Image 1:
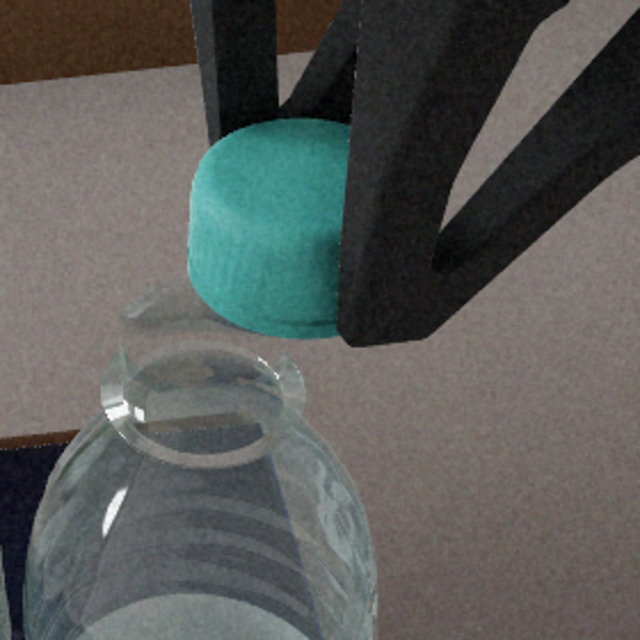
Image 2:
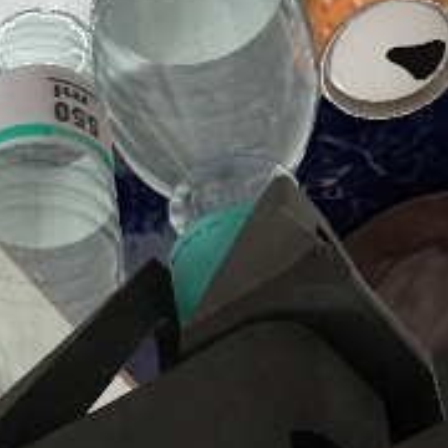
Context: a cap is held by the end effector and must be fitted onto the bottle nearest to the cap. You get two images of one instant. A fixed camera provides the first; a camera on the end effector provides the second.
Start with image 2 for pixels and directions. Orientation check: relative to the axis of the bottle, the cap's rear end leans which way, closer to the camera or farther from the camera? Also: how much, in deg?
closer, 0.7°
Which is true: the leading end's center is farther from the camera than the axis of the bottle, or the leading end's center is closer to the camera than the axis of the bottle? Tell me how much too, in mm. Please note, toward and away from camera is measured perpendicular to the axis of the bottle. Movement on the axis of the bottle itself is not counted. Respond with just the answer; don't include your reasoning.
closer, 13.2 mm
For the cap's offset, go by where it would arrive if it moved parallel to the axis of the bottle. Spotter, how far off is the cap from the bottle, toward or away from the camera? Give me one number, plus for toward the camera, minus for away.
+13.2 mm
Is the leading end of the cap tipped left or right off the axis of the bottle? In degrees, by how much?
left, 0.4°
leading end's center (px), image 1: [296, 266]
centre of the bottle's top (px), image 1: [202, 386]
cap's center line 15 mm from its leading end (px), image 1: [304, 183]
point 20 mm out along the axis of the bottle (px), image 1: [204, 290]
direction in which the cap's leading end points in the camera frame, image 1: [0.07, 0.74, 0.67]
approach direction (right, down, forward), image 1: [0.08, 0.75, 0.66]
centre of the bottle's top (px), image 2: [235, 207]
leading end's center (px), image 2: [243, 253]
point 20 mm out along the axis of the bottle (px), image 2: [249, 273]
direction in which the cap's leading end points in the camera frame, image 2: [-0.18, -0.71, 0.68]
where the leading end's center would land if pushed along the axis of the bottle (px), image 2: [225, 170]
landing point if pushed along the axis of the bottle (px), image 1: [287, 385]
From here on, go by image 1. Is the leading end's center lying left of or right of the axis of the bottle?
right
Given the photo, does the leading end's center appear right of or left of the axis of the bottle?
right
